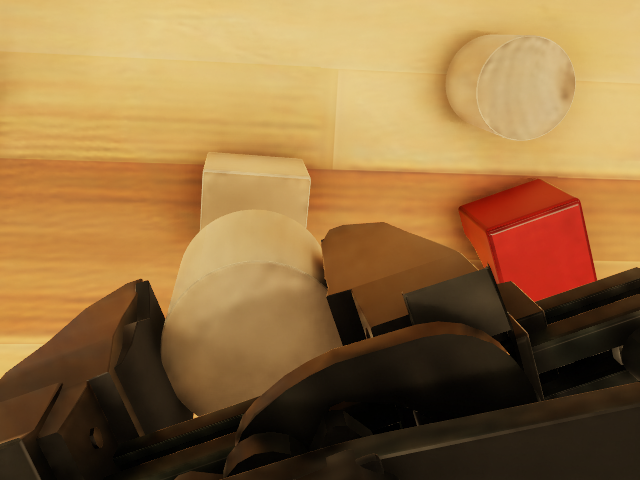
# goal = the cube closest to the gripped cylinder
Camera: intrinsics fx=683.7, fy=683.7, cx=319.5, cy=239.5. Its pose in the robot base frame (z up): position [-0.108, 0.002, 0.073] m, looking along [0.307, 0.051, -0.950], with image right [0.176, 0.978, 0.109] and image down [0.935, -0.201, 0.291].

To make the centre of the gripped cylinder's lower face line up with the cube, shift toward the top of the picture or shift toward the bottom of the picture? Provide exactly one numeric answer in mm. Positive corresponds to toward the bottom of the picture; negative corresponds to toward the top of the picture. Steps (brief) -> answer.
Leading end at (254,281), cube at (253,225)
Gap along the axis ≈ 60.7 mm
Pushed straight on, it lands at (250,205)
Its miss has a component of 20.1 px toward the top of the picture
Scale that way ≈ 3.46 px/mm
Offset = 20.1 / 3.46 = 5.8 mm
=> 5.8
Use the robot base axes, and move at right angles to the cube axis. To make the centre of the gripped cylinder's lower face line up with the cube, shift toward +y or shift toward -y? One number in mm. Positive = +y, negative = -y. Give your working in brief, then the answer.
Move to the right ≈ 0.7 mm, along [0.18, 0.98, 0.00]
Move toward the bottom of the picture ≈ 5.8 mm, along [0.98, -0.18, 0.00]
y: 0.7 × 0.98 + 5.8 × -0.18 = -0.4 mm
=> -0.4
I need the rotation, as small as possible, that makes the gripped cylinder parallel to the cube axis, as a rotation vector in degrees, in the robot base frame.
[0, 0, 0]
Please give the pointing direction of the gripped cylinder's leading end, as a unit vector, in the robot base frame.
[-0.01, 0.01, -1.00]
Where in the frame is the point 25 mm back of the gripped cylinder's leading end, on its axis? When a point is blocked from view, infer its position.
(256,337)
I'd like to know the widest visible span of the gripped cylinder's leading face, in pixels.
150 px
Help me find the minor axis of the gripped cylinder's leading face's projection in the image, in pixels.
139 px
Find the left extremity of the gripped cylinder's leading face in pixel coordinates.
(178,284)
